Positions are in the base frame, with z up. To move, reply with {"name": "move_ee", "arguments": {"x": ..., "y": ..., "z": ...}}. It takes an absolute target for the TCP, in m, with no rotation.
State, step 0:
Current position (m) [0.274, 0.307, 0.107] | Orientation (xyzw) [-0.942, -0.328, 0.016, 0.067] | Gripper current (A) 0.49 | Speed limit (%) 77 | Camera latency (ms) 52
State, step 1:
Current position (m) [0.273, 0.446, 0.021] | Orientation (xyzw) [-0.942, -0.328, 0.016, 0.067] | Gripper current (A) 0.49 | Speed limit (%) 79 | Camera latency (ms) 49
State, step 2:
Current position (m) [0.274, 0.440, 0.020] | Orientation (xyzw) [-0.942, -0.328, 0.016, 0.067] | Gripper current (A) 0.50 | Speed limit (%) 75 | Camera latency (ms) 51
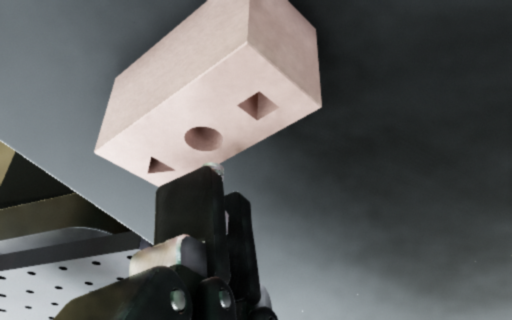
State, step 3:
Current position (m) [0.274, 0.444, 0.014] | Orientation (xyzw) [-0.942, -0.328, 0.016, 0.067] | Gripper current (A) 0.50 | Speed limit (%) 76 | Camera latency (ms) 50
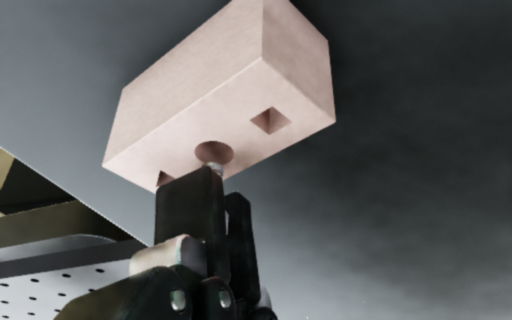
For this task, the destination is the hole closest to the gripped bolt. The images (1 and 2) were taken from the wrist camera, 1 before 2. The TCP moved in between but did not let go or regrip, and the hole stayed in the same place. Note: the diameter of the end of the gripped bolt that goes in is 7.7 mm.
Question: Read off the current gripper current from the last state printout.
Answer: 0.50 A
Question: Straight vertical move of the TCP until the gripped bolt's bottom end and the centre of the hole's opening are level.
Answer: {"name": "move_ee", "arguments": {"x": 0.274, "y": 0.444, "z": 0.012}}
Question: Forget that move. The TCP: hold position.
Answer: {"name": "move_ee", "arguments": {"x": 0.274, "y": 0.444, "z": 0.014}}
